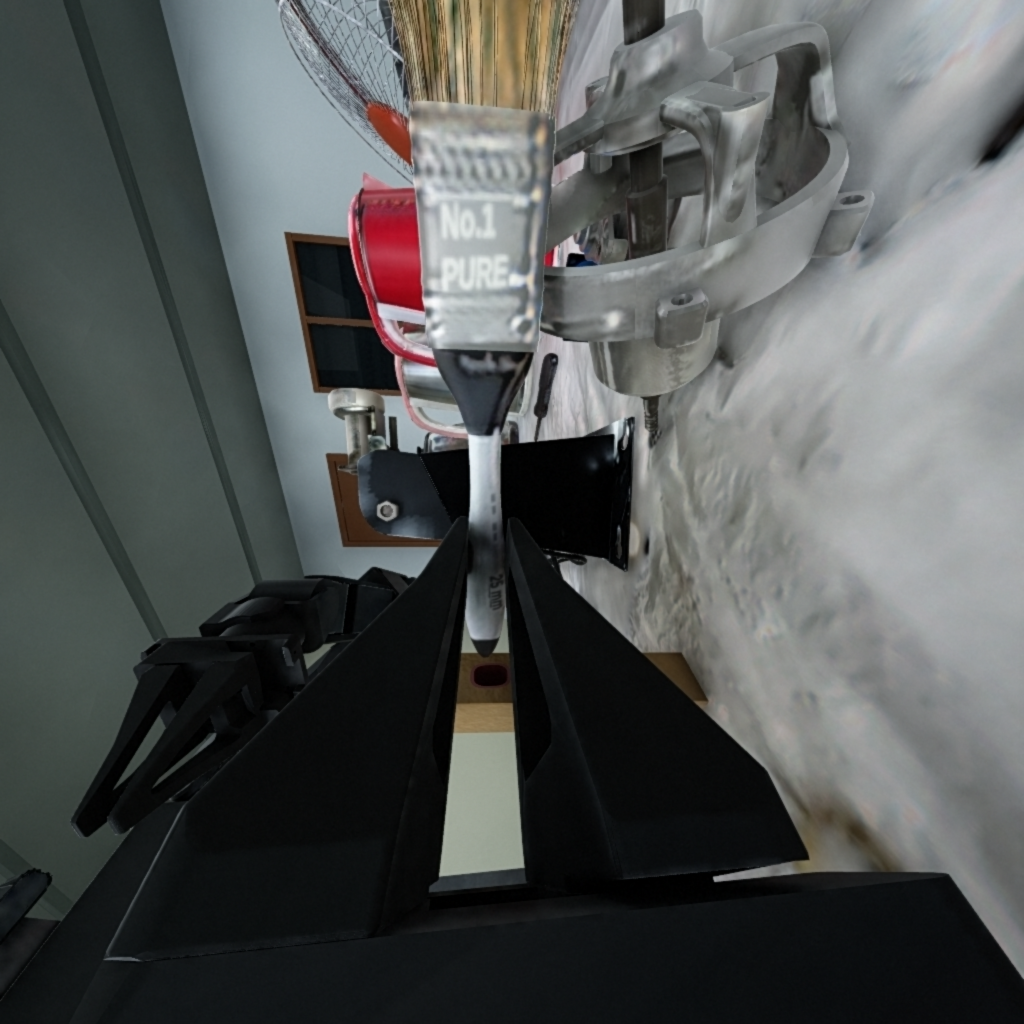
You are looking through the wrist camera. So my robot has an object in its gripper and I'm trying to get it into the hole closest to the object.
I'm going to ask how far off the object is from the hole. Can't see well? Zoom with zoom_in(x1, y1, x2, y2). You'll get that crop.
zoom_in(400, 590, 550, 740)
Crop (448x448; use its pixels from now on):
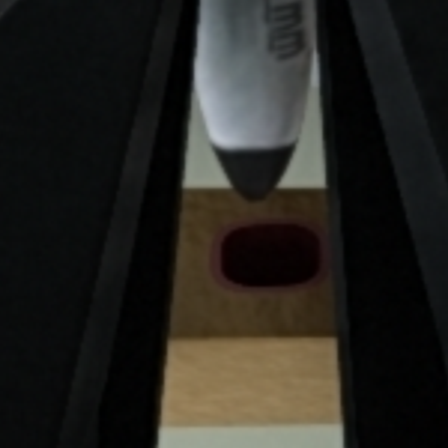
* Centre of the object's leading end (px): (255, 191)
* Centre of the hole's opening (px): (270, 254)
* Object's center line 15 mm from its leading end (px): (252, 117)
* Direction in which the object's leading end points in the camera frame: [-0.02, 0.86, 0.51]
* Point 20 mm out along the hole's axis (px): (274, 158)
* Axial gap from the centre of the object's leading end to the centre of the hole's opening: 7.3 mm
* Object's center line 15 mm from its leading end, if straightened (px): (257, 117)
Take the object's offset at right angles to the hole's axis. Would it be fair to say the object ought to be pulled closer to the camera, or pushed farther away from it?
pulled
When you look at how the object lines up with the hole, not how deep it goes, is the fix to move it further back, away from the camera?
No
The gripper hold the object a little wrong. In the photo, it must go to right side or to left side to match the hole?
Right side
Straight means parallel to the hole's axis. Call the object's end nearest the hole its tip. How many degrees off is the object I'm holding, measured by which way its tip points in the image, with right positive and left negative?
2.2°
